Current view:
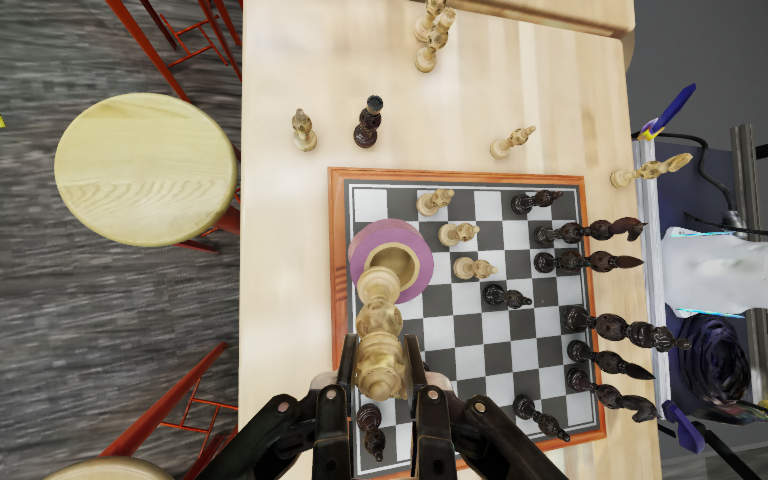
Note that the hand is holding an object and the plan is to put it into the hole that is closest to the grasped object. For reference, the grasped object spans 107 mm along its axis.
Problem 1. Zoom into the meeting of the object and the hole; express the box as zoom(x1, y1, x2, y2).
zoom(230, 140, 490, 400)
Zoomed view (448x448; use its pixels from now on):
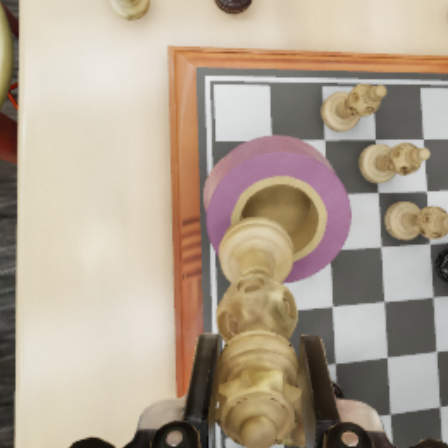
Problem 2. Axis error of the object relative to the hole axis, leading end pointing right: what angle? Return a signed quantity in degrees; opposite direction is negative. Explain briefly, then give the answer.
Leading end at (256, 250)
50 mm back along its center line: (260, 311)
If it were straight, that would be at (262, 313)
The difference has a component of 2.0 px left
At about 2.56 px/mm, that's 2.0 / 2.56 = 0.8 mm
Its rear end leans asin(0.8 / 50) = 1° that way, so its leading end points right
=> 1
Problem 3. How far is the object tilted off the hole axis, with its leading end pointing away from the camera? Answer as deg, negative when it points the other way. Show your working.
If it were straight, the object would be seen about 29° from end-on
It's seen about 28° from end-on
Its rear end leans 29 - 28 = 1° toward the camera, so its leading end points away from the camera
=> 1
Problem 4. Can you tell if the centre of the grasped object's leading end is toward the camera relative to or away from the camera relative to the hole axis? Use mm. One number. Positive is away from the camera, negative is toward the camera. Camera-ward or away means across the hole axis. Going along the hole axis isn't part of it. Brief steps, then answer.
Leading end at (256, 250), hole at (279, 222)
Gap along the axis ≈ 13.5 mm
Pushed straight in, it lands at (255, 237)
Its miss has a component of 11.8 px away from the camera
Scale that way ≈ 1.73 px/mm
Offset = 11.8 / 1.73 = 6.8 mm
=> 6.8
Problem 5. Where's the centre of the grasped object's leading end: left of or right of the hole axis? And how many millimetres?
Left, 13.7 mm
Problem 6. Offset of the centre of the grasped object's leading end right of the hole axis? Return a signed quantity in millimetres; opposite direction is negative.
-13.7
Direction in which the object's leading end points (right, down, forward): [-0.05, -0.32, 0.95]
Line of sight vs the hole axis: 26°
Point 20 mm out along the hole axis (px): (283, 240)
